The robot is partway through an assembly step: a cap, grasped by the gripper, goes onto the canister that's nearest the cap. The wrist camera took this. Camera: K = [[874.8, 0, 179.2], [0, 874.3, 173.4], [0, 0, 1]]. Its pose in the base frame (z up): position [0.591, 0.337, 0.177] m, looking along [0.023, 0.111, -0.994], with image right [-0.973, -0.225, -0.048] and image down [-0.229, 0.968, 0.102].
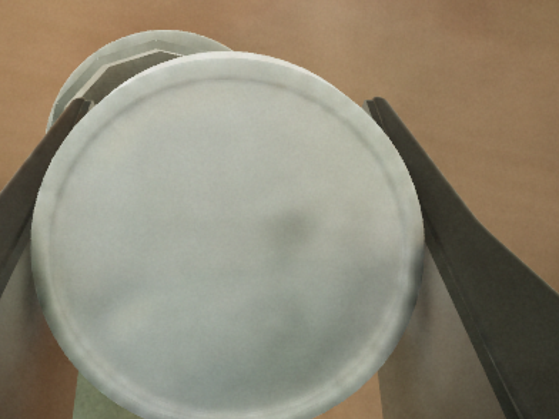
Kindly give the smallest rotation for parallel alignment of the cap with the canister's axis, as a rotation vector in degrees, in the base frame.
[5, 1, 0]
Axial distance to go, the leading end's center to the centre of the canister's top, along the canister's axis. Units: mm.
Can't tell exactly when looking along the axis: roughly 26 to 41 mm. A look from the side would help.
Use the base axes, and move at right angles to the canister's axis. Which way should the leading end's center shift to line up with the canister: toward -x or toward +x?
+x
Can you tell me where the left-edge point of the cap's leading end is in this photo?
(50, 226)
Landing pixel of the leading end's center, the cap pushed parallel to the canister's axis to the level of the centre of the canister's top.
(224, 195)
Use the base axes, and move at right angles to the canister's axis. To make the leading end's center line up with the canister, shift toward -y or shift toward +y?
-y
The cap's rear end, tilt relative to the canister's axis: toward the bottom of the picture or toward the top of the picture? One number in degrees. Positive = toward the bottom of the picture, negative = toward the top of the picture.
5
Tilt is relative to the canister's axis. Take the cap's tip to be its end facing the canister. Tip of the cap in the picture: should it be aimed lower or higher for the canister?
lower
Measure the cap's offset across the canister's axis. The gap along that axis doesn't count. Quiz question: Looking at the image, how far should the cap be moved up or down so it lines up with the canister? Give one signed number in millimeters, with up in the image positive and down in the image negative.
+6 mm
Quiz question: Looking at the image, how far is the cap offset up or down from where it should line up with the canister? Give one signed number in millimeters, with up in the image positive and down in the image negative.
-6 mm
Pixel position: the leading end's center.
(224, 227)
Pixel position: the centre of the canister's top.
(160, 158)
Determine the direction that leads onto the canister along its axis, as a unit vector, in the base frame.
[0.00, 0.00, -1.00]
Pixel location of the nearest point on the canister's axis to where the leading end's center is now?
(141, 179)
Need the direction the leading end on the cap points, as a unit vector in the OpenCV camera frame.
[0.05, -0.19, 0.98]
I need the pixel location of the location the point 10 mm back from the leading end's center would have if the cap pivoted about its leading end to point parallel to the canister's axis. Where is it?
(225, 243)
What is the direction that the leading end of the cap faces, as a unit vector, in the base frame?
[0.02, -0.09, -1.00]
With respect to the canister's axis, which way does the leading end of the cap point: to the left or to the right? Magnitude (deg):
0°
